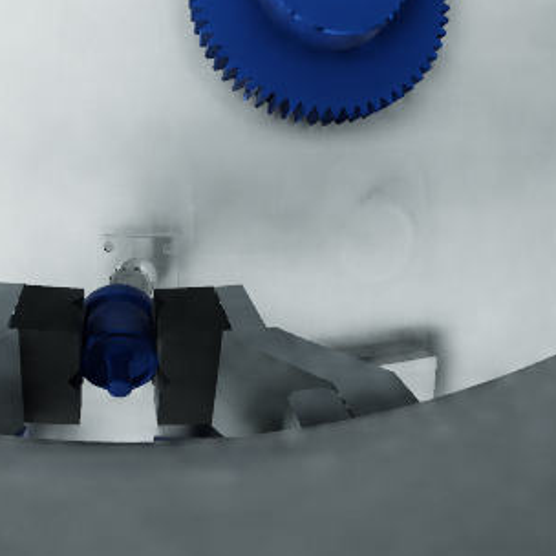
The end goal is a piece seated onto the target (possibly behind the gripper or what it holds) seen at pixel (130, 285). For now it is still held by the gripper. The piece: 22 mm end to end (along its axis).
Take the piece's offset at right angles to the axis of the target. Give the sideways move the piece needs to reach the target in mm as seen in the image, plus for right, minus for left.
+2 mm
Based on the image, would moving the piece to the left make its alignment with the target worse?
Yes
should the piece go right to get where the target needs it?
yes
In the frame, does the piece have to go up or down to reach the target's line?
It has to go up in the frame.
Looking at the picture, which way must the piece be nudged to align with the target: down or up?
Up
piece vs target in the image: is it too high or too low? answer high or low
low
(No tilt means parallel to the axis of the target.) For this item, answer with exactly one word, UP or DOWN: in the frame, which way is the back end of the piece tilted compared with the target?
DOWN
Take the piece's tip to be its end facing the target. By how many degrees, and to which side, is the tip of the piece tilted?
7° to the left
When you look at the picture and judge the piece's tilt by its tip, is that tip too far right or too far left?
The tip is too far left.
